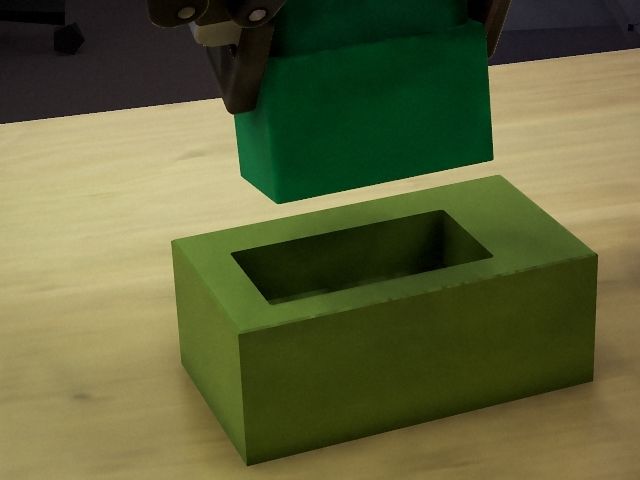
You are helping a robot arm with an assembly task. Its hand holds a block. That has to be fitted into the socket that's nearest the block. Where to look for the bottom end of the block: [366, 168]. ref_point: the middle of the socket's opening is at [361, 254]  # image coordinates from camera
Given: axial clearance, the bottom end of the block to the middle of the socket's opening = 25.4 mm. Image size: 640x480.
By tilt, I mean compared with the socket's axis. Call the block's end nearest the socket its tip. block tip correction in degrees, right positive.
-3.3
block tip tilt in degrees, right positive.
3.3
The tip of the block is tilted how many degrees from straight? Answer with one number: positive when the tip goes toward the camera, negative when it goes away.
+7.1°
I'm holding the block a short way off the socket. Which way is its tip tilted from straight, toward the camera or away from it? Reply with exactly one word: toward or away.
toward
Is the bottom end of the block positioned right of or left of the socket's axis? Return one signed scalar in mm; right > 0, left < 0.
2.1
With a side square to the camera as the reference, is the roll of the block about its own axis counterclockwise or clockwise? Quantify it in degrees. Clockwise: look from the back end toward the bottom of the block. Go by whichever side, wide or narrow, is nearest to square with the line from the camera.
Counterclockwise, 20.8 deg
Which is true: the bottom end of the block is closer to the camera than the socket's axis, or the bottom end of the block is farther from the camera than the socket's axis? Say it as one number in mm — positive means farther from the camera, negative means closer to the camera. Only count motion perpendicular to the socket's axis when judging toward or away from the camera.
2.0
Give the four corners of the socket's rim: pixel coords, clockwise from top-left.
[229, 252], [442, 209], [494, 256], [270, 305]
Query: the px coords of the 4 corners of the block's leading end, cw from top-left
[239, 175], [446, 134], [495, 160], [277, 205]
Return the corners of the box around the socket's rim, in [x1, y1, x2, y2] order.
[229, 209, 494, 305]
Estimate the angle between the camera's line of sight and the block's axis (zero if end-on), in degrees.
73.1 deg
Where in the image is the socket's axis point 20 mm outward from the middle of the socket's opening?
[359, 189]
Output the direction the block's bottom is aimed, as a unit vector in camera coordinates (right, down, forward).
[0.09, 0.94, 0.33]
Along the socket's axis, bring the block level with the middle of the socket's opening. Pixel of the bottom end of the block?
[368, 251]
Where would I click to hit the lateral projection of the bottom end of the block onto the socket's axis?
[358, 171]
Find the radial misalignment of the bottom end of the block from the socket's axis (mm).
2.9 mm
